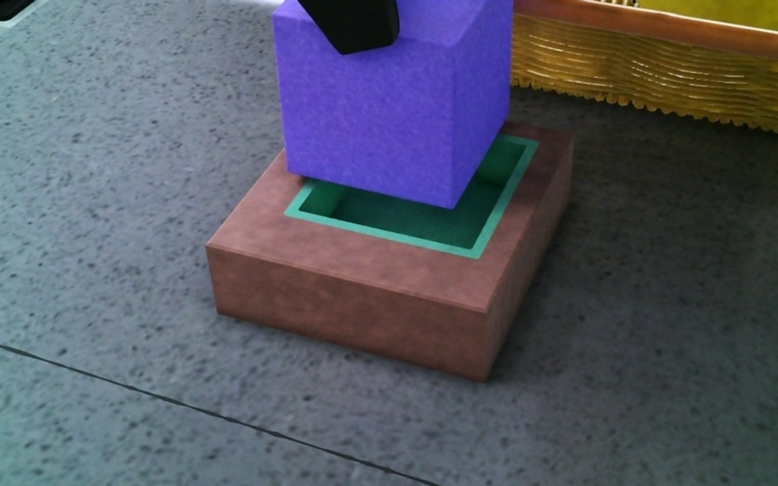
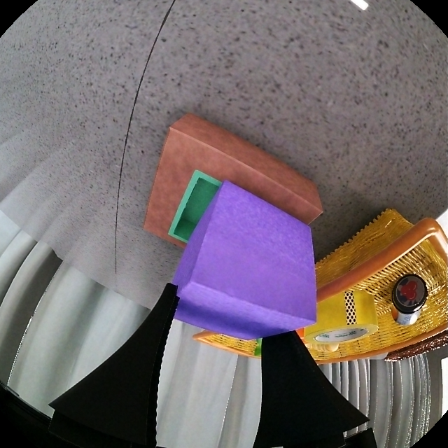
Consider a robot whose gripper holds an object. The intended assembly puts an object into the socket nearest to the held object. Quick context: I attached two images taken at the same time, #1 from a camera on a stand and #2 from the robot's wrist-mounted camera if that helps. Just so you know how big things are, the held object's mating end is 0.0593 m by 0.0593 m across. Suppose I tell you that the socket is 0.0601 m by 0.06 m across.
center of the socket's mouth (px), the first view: (415, 176)
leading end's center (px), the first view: (401, 143)
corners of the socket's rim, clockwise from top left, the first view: (368, 114), (527, 144), (471, 250), (296, 210)
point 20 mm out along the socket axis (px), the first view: (414, 127)
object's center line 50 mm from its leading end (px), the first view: (398, 12)
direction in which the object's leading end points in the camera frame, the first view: [0.03, 0.77, 0.63]
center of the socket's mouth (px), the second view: (223, 228)
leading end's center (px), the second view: (245, 232)
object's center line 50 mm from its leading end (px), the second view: (232, 305)
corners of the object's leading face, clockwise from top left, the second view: (224, 178), (310, 226), (258, 267), (189, 236)
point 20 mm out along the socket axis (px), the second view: (217, 252)
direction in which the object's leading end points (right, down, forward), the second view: [0.19, -0.71, 0.68]
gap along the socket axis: 3.6 mm
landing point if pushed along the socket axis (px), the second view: (246, 228)
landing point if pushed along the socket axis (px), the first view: (401, 151)
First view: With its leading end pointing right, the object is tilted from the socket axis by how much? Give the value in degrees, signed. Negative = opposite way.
-1
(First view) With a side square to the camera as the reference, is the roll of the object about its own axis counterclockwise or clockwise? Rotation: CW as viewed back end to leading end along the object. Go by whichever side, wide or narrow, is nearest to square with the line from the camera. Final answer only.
clockwise
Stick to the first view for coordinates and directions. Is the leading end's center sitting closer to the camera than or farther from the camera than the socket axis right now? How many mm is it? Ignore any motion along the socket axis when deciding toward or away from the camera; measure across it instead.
farther, 14.9 mm
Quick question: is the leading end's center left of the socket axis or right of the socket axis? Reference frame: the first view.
left
